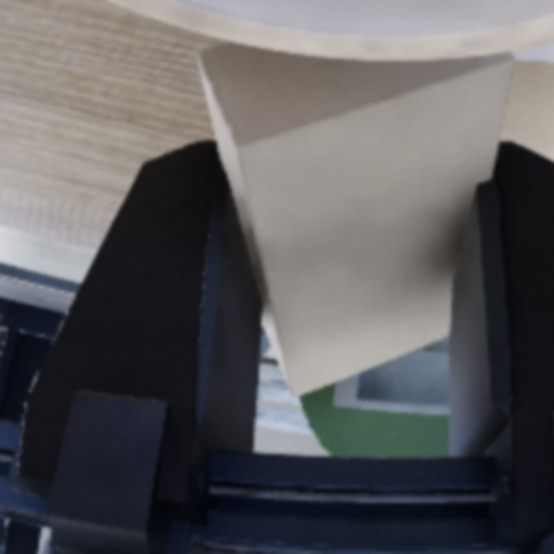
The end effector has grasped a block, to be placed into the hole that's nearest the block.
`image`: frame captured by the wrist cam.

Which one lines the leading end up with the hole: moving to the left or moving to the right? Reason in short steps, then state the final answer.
Leading end at (359, 329), hole at (427, 367)
Gap along the axis ≈ 35.8 mm
Pushed straight in, it lands at (364, 371)
Its miss has a component of 63.7 px to the left
Scale that way ≈ 4.66 px/mm
Offset = 63.7 / 4.66 = 13.7 mm
Answer: Right
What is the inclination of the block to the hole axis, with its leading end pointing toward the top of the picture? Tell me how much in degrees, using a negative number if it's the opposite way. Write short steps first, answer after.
Leading end at (359, 329)
50 mm back along its center line: (354, 122)
If it were straight, that would be at (345, 201)
The difference has a component of 83.0 px toward the top of the picture
At about 8.27 px/mm, that's 83.0 / 8.27 = 10.0 mm
Its rear end leans asin(10.0 / 50) = 12° that way, so its leading end points toward the bottom of the picture
Answer: -12
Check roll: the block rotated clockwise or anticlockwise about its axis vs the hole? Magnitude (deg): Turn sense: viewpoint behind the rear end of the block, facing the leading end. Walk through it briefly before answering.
Across its leading end, its midline runs from (276, 360) to (437, 297)
Matched to the hole, that would run from (272, 321) to (447, 335)
So it's rolled about 30° anticlockwise
Answer: Anticlockwise, 30°
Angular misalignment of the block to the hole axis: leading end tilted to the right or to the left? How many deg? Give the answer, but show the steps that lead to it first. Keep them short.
Leading end at (359, 329)
50 mm back along its center line: (354, 122)
If it were straight, that would be at (345, 201)
The difference has a component of 11.0 px to the right
At about 9.47 px/mm, that's 11.0 / 9.47 = 1.2 mm
Its rear end leans asin(1.2 / 50) = 1° that way, so its leading end points to the left
Answer: Left, 1°
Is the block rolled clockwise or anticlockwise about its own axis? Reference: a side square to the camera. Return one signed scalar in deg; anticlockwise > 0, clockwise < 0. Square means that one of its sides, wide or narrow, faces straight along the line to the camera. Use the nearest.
23
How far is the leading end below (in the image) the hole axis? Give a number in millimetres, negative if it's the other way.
0.3
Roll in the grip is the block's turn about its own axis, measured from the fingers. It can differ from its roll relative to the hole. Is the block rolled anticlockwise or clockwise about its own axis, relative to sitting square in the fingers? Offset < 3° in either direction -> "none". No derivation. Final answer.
Anticlockwise
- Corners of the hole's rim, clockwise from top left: (359, 326), (500, 335), (497, 408), (351, 398)
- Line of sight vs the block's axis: 27°
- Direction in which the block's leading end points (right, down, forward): [0.06, 0.71, 0.70]
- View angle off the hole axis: 12°
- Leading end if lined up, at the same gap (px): (441, 324)
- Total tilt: 12°
